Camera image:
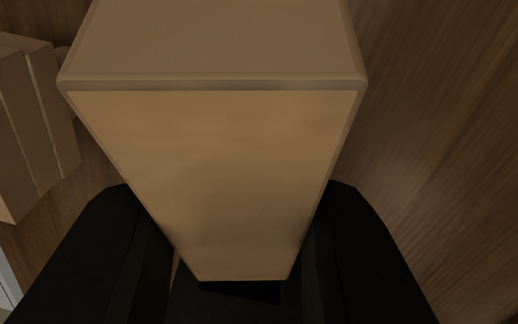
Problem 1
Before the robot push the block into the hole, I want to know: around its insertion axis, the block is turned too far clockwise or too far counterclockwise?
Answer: Too far counterclockwise
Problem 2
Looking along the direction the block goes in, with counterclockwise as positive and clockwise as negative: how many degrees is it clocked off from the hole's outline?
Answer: 11°
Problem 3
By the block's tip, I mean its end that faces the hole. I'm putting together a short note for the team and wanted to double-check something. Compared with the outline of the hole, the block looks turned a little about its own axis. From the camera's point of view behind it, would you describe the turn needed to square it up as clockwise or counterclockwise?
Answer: Clockwise
